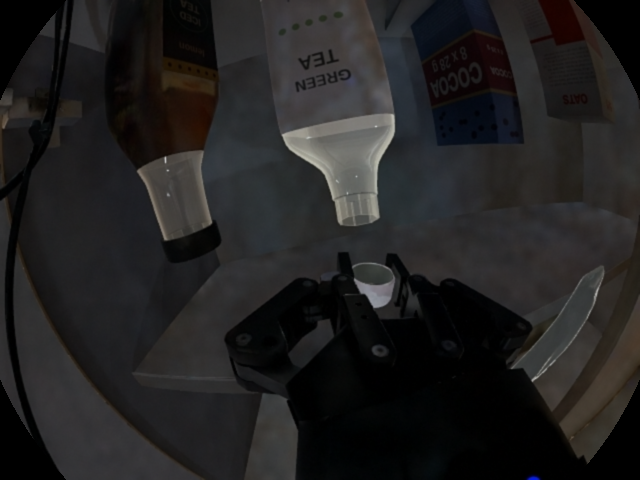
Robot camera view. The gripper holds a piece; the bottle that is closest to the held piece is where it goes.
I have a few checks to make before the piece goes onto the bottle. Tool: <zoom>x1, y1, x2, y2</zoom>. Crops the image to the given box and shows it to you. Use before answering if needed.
<zoom>300, 200, 430, 330</zoom>
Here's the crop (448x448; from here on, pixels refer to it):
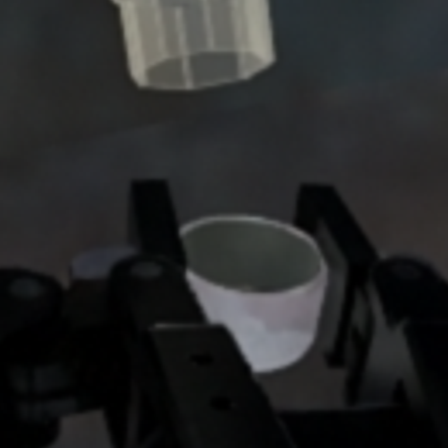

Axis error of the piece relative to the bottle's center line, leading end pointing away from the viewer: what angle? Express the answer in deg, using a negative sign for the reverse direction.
-1.7

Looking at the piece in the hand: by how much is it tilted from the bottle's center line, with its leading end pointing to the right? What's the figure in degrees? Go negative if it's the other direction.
11.8

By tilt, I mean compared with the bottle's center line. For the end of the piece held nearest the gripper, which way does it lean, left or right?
left

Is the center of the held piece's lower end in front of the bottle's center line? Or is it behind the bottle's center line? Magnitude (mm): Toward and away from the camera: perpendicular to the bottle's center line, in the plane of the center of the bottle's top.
Can't tell exactly from this view: probably between 4.0 mm in front and 6.0 mm behind. A closer look or another angle would help.

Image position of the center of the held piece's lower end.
[248, 253]

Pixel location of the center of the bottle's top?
[201, 67]

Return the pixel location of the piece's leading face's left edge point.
[167, 247]

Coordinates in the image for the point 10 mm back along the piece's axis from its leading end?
[242, 298]

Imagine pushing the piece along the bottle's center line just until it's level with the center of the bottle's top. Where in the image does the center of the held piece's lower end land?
[228, 65]

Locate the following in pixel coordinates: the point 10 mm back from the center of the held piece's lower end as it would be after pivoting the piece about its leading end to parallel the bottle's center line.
[252, 299]
